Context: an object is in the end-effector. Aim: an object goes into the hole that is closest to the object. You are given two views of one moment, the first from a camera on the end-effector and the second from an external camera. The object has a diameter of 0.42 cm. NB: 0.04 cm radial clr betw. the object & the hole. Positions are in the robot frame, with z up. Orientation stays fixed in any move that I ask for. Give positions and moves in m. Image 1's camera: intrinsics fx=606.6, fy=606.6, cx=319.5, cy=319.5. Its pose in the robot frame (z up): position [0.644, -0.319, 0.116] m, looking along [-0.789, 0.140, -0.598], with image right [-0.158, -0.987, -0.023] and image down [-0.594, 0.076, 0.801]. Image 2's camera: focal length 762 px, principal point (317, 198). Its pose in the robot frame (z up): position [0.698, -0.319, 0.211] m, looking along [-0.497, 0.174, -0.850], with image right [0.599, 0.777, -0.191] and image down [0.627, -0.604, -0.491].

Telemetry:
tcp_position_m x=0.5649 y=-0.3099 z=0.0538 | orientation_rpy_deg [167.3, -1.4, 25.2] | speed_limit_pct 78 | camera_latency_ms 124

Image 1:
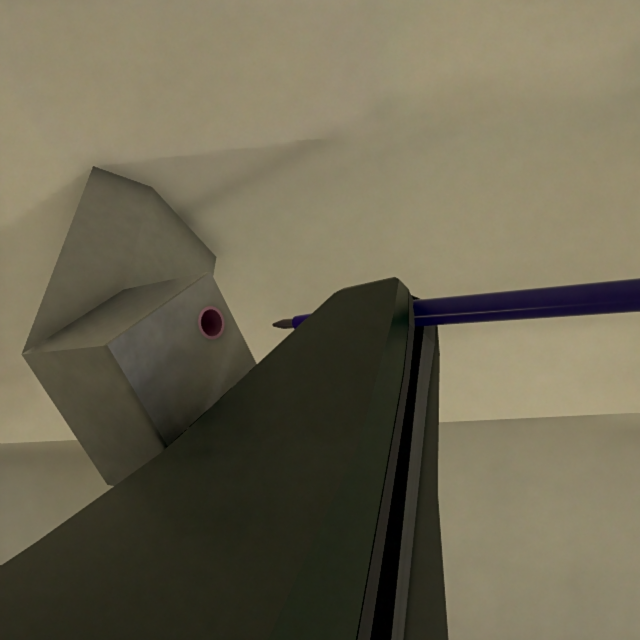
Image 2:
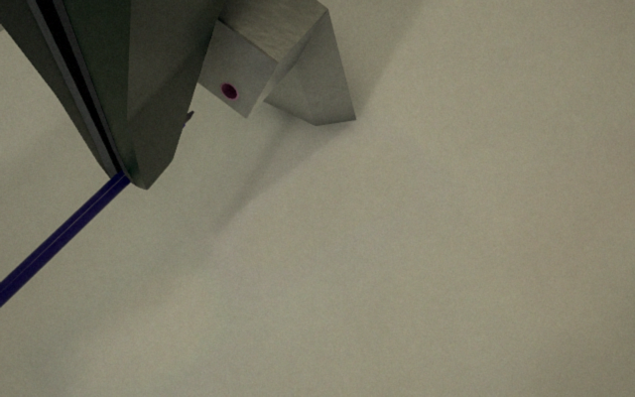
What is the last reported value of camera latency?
124 ms
